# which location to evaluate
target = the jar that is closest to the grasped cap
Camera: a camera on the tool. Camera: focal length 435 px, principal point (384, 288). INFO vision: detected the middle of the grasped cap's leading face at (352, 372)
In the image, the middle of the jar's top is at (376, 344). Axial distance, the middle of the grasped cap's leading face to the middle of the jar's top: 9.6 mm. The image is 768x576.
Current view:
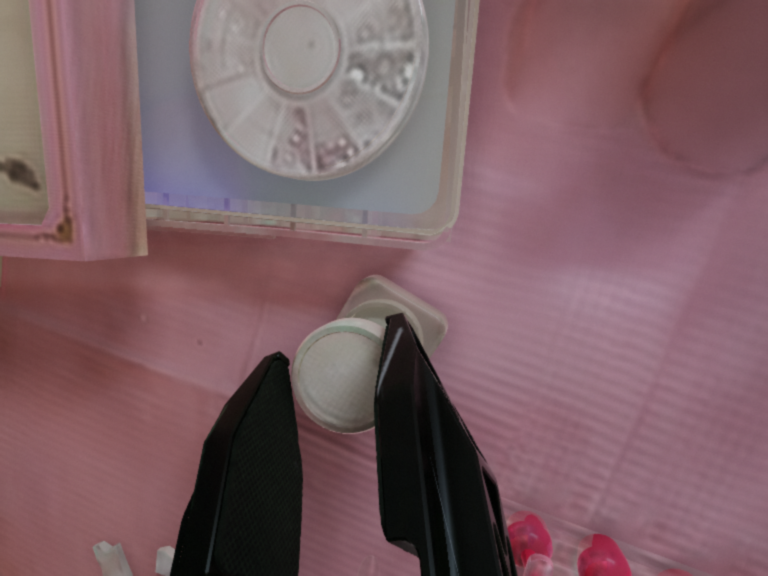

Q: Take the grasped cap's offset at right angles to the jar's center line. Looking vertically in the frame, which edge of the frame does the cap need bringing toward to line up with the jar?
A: The top edge
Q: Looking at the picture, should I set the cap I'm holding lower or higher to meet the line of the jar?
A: higher
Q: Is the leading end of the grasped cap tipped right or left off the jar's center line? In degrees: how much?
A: left, 1°
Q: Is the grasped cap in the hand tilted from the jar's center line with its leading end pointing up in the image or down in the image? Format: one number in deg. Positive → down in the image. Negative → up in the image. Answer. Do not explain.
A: 1
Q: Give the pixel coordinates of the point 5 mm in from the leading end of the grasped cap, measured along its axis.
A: (347, 378)
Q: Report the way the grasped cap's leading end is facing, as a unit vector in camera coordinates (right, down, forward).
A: [0.21, -0.13, 0.97]
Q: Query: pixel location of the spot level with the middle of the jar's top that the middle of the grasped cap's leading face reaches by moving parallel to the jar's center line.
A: (362, 361)
